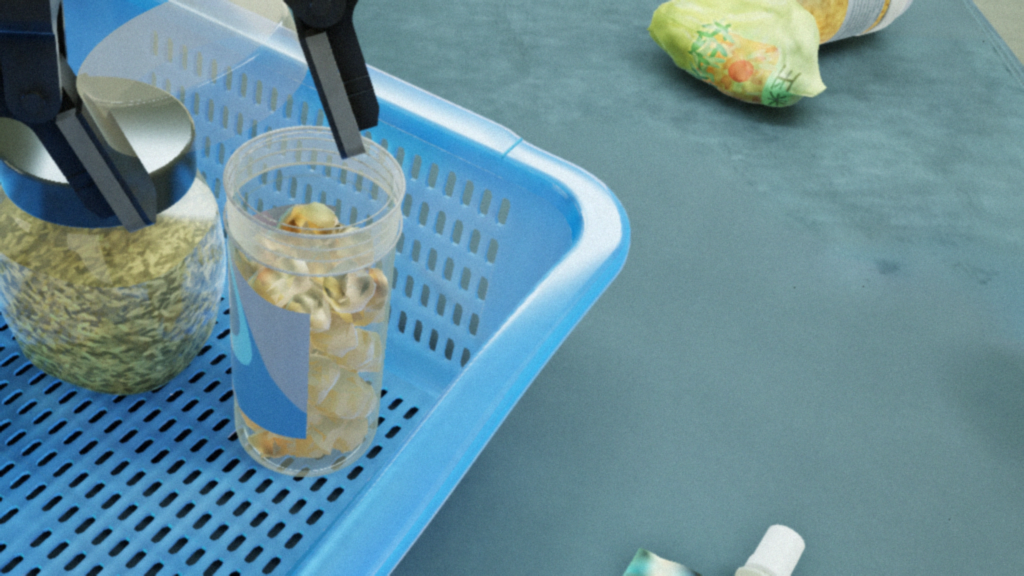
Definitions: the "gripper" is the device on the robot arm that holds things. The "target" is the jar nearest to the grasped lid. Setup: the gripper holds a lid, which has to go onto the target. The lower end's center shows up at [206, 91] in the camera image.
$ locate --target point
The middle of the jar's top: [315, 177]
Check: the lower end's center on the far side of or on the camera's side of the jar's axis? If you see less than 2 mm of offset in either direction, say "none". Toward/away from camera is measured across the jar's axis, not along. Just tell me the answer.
Camera's side

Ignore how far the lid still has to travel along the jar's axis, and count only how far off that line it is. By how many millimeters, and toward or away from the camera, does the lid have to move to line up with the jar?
25.5 mm away from the camera.

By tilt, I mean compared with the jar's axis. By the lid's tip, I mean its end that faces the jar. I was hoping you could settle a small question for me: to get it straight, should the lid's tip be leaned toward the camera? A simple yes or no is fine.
No

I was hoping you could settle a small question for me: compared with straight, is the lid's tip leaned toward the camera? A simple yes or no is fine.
Yes

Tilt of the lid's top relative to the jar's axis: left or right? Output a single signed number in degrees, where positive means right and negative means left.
-21.7

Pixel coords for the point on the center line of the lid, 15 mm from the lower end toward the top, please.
[180, 40]

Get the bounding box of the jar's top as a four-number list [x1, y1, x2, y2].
[222, 125, 406, 237]

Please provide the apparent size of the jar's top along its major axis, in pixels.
184 px

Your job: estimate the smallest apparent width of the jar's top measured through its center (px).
112 px

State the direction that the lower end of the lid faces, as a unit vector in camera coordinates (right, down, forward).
[0.24, 0.72, 0.65]

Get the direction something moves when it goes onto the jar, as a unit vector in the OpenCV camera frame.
[-0.15, 0.73, 0.67]

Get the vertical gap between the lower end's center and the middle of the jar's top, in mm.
46.6 mm

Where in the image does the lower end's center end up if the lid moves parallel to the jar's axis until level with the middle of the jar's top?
[212, 231]

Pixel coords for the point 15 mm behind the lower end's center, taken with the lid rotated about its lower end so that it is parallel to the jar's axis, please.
[203, 40]

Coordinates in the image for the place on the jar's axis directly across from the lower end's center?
[320, 43]
